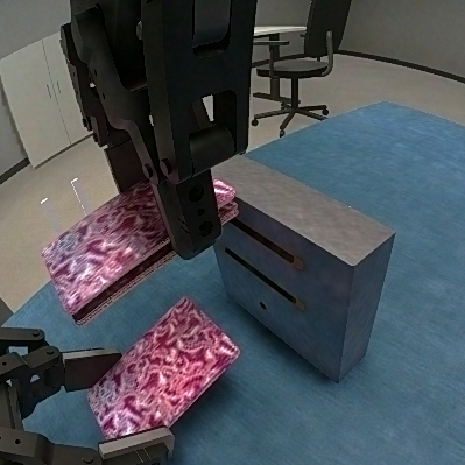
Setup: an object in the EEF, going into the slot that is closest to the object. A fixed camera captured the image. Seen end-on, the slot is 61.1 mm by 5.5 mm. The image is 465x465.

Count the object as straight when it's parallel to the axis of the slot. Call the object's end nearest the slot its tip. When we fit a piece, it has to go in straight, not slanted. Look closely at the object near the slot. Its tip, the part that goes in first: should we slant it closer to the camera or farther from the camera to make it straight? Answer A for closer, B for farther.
B

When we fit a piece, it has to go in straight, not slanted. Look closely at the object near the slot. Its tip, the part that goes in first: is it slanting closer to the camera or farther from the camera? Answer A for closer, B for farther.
A

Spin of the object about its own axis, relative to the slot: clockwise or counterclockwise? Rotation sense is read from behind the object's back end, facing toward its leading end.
Counterclockwise

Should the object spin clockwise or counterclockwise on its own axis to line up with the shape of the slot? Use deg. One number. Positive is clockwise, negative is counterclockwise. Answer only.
5

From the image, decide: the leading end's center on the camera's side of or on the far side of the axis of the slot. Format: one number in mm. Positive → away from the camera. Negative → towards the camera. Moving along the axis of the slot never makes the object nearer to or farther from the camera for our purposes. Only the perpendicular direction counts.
8.2

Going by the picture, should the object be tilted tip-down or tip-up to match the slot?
tip-down
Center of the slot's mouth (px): (256, 272)
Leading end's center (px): (211, 320)
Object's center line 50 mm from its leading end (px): (145, 384)
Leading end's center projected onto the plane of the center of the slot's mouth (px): (258, 284)
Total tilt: 10°
